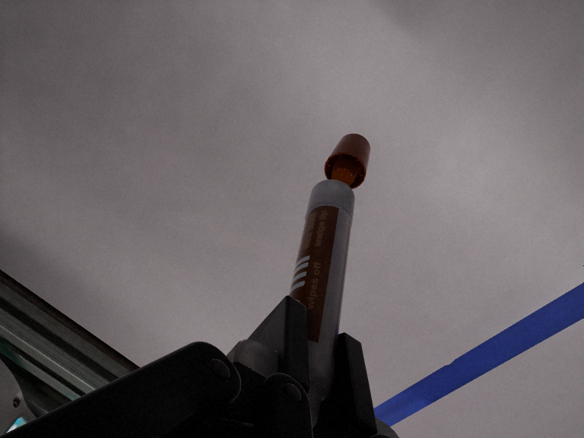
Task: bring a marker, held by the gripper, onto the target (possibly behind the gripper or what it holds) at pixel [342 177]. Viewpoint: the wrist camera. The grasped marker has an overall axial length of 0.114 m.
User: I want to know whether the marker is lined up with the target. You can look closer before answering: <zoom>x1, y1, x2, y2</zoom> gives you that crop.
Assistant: <zoom>270, 140, 400, 270</zoom>
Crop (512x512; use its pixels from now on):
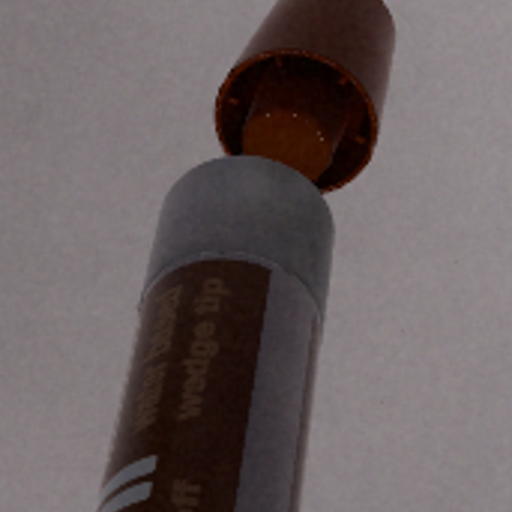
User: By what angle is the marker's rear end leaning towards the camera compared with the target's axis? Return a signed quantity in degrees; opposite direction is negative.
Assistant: -1
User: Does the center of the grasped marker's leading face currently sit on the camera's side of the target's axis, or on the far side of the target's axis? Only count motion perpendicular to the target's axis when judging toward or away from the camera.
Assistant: camera's side
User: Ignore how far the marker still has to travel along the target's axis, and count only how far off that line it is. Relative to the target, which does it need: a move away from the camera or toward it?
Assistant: away
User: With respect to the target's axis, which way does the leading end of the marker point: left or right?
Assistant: left
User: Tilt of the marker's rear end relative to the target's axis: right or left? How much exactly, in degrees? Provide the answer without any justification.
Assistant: right, 7 deg
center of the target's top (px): x=285, y=147
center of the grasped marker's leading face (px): x=246, y=227
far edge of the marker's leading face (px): x=219, y=293
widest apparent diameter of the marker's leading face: 177 px
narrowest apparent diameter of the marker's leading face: 144 px
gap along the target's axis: 21.6 mm
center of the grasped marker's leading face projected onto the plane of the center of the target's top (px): x=288, y=124
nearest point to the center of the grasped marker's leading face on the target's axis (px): x=243, y=251
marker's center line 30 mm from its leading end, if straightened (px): x=177, y=398
